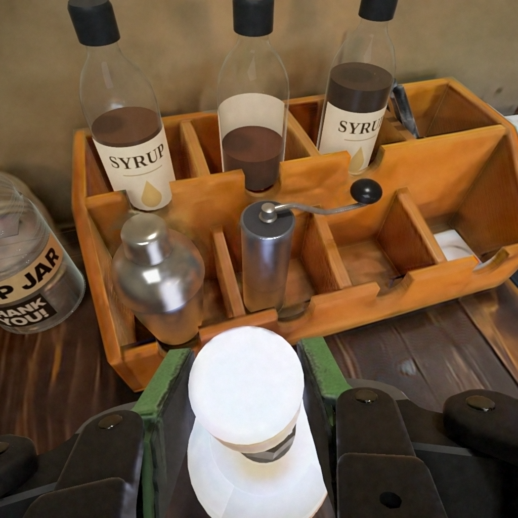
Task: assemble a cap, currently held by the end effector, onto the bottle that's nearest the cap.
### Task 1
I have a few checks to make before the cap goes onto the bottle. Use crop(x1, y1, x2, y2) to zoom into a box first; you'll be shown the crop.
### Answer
crop(160, 320, 330, 490)
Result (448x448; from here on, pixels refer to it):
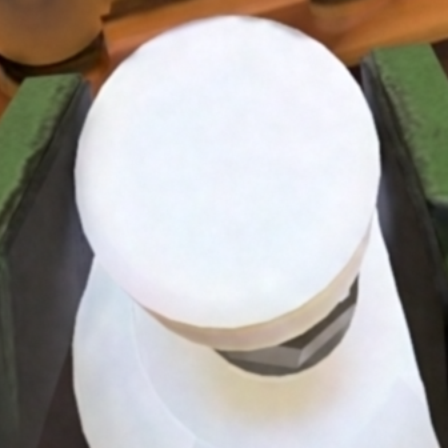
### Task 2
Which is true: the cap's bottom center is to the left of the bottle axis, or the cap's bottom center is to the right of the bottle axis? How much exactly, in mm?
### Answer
5.3 mm left
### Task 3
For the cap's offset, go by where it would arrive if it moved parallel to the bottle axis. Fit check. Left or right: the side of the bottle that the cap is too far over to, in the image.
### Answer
Left
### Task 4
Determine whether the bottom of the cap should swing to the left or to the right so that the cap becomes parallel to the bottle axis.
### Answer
left
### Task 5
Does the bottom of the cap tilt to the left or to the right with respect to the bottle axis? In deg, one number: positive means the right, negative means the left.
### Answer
5
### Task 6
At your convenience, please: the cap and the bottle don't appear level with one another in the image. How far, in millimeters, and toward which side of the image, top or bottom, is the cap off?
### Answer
Toward the bottom, 1.6 mm
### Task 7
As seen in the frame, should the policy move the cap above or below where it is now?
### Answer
Above
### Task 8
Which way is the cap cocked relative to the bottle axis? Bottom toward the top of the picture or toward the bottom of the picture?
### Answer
up
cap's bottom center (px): (240, 200)
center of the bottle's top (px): (276, 250)
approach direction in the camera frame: [-0.02, 0.61, 0.79]
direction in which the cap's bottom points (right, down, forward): [0.06, 0.58, 0.81]
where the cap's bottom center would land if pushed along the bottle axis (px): (240, 261)
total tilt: 5 degrees
